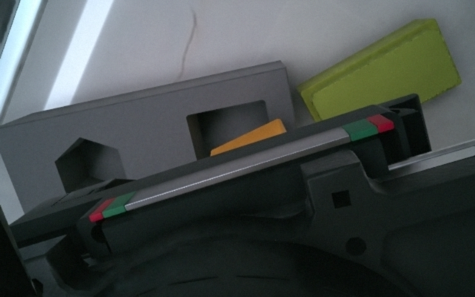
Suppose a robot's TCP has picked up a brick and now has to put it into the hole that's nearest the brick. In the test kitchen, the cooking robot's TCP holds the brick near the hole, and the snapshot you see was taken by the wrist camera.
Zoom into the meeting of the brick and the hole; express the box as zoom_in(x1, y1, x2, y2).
zoom_in(110, 0, 350, 240)
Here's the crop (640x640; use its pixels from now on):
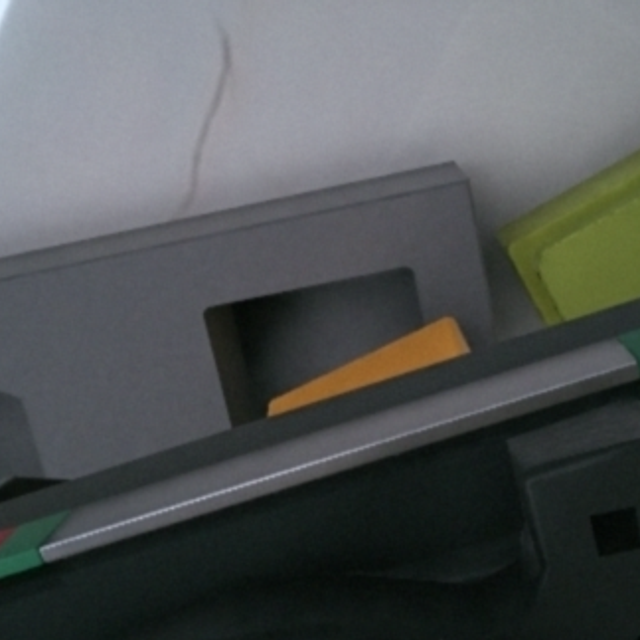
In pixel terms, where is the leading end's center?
[403, 442]
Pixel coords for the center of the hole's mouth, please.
[328, 389]
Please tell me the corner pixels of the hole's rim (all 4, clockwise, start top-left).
[201, 308], [412, 265], [451, 466], [251, 504]
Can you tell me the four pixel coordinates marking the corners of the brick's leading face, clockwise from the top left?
[266, 402], [451, 313], [535, 480], [359, 558]
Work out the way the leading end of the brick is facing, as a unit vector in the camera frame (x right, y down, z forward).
[0.01, -0.40, 0.92]
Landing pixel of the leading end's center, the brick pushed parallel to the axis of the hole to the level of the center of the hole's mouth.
[402, 433]
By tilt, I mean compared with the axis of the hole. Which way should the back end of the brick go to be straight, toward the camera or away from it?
Toward the camera, by 6.5°.
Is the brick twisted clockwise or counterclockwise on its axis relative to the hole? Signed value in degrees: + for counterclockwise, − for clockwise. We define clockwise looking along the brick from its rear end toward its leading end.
15.2
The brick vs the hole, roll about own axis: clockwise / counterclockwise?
counterclockwise
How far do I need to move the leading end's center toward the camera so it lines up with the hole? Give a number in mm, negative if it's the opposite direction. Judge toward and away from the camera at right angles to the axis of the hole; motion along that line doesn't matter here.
7.0
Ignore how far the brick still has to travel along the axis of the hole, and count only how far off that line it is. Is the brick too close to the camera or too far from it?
Too far
